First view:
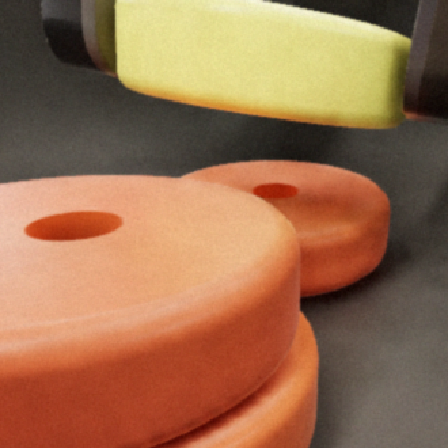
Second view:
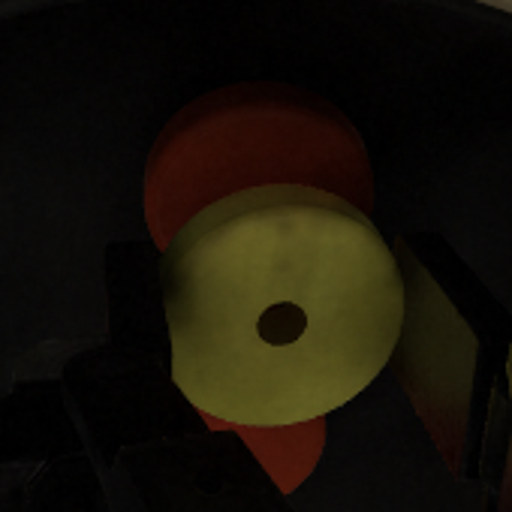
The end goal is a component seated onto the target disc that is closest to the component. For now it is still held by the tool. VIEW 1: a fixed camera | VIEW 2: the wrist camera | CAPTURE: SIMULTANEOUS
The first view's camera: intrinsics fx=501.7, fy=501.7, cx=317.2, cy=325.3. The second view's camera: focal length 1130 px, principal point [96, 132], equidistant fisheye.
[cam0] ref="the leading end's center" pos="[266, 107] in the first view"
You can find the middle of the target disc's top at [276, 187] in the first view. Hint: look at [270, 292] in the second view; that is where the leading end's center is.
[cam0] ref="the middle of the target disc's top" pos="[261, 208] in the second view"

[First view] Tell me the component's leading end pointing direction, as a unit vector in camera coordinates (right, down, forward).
[-0.14, 0.89, 0.43]
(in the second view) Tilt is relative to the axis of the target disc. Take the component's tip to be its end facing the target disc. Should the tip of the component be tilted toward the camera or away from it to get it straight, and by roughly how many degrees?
Toward the camera, 7°
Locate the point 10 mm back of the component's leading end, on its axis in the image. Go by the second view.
[283, 325]
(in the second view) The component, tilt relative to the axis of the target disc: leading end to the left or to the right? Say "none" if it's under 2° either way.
Left
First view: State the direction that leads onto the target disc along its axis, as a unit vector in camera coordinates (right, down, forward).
[-0.03, 0.84, 0.55]
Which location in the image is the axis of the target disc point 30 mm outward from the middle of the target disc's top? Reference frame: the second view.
[280, 327]
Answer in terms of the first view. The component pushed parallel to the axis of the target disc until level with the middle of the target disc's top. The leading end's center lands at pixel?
[268, 201]
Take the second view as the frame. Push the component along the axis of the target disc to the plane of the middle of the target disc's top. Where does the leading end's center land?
[263, 243]
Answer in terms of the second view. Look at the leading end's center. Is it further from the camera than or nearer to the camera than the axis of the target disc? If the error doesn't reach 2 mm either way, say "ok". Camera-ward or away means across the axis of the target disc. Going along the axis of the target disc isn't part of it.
Further
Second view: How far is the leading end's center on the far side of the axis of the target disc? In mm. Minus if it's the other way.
+7
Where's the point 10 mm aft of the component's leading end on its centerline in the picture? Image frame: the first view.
[273, 22]
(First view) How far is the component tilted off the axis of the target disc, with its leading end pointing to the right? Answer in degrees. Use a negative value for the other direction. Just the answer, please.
-7
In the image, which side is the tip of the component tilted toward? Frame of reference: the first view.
Left
